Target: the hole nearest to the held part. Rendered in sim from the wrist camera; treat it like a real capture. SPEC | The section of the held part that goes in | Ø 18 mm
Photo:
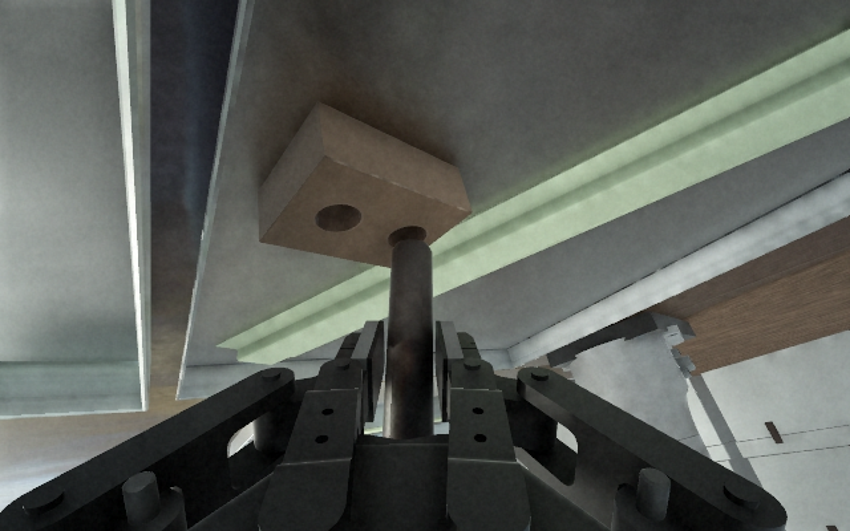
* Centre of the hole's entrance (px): (407, 237)
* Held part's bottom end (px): (412, 247)
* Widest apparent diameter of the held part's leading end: 37 px
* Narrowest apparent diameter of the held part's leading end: 16 px
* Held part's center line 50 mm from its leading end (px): (409, 362)
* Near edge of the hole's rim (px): (404, 226)
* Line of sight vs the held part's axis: 64°
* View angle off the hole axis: 59°
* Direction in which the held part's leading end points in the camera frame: [0.01, -0.92, 0.40]
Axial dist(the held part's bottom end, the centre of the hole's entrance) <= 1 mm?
No
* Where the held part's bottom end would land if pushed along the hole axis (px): (407, 227)
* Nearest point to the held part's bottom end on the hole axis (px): (411, 256)
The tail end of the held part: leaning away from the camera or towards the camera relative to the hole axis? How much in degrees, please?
Away, 3°
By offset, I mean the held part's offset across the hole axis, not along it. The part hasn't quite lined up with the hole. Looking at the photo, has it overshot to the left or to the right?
It has overshot to the right.
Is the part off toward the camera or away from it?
toward
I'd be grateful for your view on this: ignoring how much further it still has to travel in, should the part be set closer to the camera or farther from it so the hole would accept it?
farther
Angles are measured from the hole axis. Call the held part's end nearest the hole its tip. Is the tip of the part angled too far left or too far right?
Too far right
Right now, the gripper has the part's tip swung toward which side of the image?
Right
